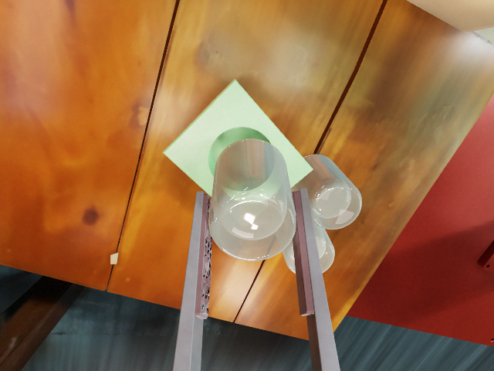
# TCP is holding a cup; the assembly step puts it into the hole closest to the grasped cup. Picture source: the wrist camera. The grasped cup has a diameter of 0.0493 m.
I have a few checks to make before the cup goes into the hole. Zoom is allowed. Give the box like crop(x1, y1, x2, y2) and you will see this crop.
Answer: crop(170, 100, 330, 260)
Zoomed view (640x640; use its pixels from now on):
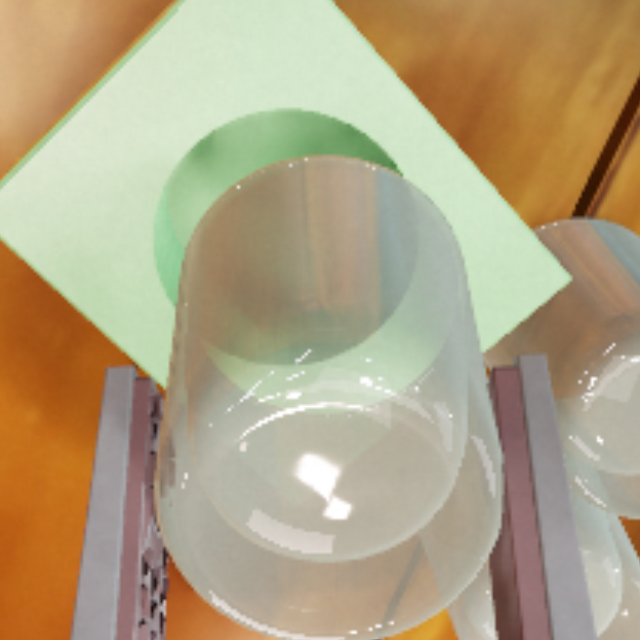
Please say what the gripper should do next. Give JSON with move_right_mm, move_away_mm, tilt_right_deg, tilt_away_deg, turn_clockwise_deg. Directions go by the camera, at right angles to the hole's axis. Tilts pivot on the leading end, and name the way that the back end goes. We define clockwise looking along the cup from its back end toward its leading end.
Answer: {"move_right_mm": -5.1, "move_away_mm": -2.7, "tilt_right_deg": 3, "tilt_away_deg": -3, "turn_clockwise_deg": 0}
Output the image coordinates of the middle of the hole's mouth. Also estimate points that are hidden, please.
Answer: [286, 243]
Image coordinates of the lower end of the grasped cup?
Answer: [323, 294]
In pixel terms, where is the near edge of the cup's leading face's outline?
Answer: [302, 154]
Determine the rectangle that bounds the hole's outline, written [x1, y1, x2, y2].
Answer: [152, 109, 418, 365]
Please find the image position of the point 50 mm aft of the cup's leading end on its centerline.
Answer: [327, 446]
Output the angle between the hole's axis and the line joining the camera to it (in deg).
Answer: 17 degrees
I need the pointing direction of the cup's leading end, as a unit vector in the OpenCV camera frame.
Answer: [0.00, -0.44, 0.90]
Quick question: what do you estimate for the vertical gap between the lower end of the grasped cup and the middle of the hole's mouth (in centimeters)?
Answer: 2.32 cm
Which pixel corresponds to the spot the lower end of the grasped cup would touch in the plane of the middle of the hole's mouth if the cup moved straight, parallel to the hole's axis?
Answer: [315, 253]
